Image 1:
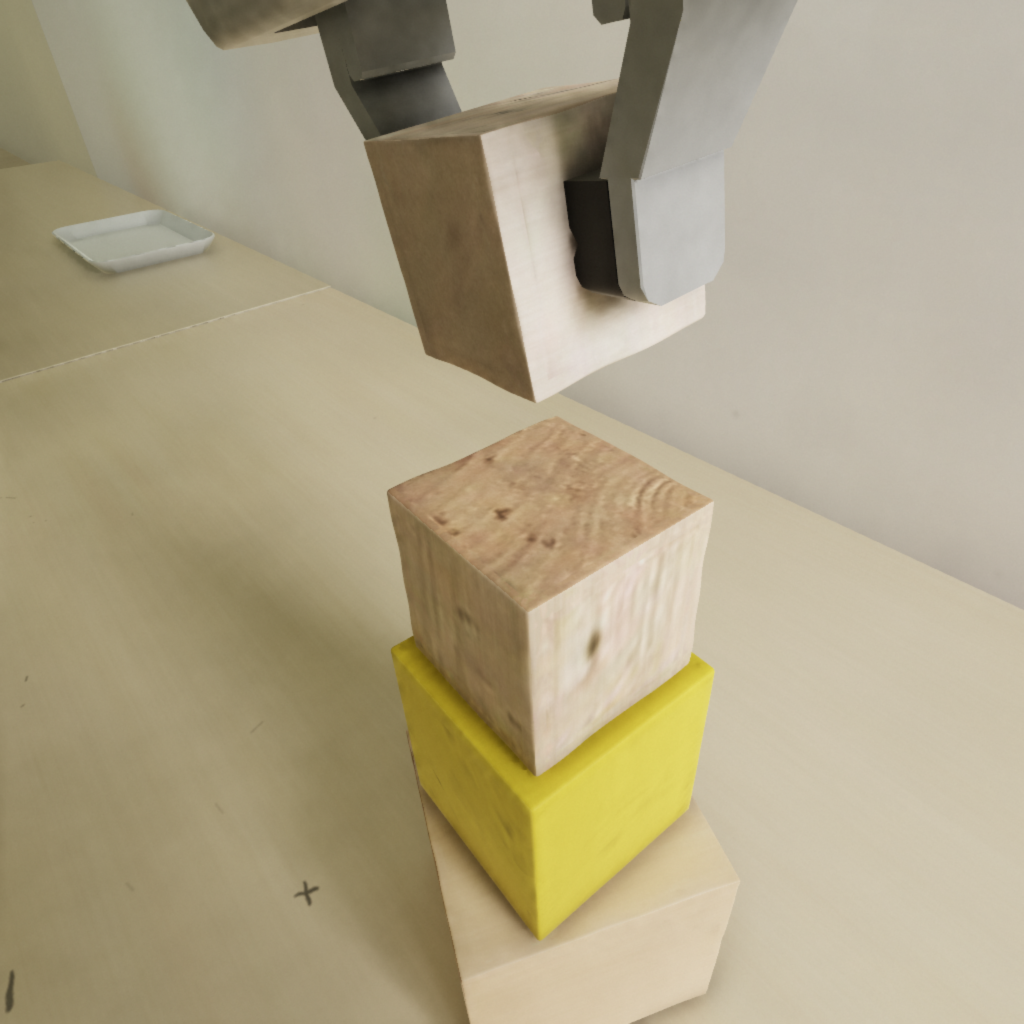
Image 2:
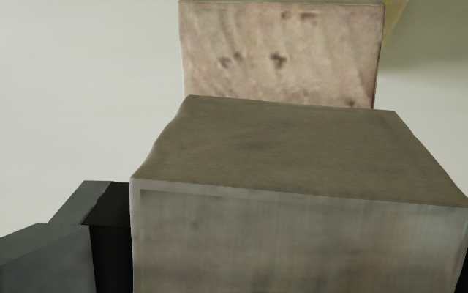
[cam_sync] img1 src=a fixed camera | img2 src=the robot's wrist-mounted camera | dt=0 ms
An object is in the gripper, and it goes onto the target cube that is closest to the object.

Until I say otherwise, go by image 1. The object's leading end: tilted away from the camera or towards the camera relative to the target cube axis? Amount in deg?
2° towards
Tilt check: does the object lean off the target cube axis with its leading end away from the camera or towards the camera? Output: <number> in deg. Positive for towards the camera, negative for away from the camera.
+2
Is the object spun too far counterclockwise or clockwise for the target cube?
Clockwise
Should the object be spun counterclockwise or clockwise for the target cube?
Counterclockwise
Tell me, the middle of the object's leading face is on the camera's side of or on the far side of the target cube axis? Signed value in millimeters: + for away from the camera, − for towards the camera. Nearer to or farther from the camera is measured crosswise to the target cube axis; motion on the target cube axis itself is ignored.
+10
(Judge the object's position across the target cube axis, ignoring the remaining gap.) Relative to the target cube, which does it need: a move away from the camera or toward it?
toward
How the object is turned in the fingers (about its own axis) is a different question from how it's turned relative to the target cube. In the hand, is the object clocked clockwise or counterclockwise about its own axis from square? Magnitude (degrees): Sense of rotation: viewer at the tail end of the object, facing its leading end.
3° clockwise
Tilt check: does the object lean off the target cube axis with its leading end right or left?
Right
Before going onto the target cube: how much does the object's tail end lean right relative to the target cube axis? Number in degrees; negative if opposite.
-9
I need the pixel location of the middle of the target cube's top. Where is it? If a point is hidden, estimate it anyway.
(545, 494)
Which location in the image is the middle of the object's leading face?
(559, 337)
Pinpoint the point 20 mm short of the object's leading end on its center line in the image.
(540, 232)
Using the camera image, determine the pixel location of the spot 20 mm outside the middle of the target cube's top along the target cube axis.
(543, 410)
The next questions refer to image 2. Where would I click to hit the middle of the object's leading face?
(280, 195)
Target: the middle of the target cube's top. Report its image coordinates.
(274, 102)
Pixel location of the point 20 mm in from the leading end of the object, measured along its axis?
(281, 248)
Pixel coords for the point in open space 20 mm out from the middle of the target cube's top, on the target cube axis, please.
(263, 134)
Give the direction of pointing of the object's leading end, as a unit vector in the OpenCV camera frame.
[0.08, -0.35, 0.93]
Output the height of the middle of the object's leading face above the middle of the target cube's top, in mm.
31
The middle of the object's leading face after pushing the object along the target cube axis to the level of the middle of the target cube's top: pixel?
(293, 134)
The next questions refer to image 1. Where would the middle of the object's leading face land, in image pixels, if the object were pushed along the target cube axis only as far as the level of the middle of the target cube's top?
(560, 469)
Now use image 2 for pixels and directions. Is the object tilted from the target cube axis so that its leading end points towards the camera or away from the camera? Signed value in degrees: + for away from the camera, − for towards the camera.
+7
